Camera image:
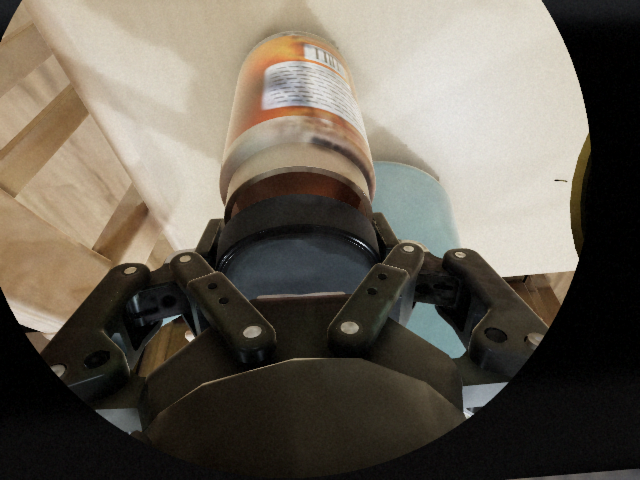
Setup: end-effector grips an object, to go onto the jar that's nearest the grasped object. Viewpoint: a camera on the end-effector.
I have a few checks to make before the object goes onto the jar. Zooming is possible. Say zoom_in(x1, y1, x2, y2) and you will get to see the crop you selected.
zoom_in(190, 90, 460, 360)
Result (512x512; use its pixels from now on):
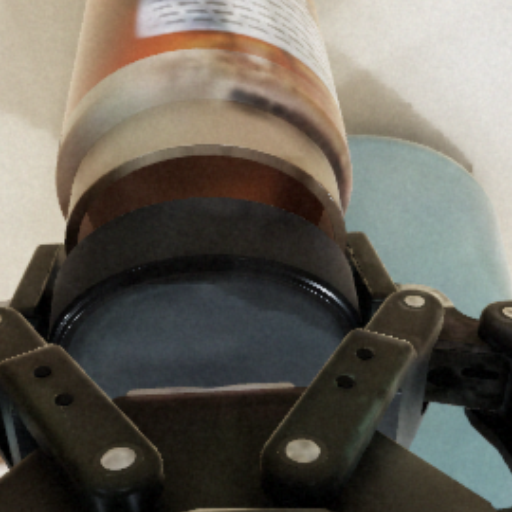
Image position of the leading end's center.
(206,306)
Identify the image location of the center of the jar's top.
(207,256)
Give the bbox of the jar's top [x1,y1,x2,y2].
[63, 143, 347, 339]
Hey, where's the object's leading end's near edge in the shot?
(203,196)
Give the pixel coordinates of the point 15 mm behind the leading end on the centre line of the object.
(208,355)
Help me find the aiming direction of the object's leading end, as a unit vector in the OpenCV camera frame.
[-0.07, -0.76, 0.64]
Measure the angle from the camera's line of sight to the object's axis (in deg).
51 degrees
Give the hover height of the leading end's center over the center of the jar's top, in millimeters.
3.1 mm
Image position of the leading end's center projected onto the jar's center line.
(207,266)
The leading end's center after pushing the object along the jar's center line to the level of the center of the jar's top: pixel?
(205,296)
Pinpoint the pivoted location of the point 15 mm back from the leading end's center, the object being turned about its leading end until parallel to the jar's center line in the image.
(207,355)
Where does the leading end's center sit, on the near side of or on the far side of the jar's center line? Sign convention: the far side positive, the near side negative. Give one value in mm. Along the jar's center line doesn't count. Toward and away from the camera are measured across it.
15.0
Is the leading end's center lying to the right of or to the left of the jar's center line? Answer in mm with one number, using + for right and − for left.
-0.6
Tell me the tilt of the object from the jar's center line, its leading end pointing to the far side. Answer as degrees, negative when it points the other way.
0
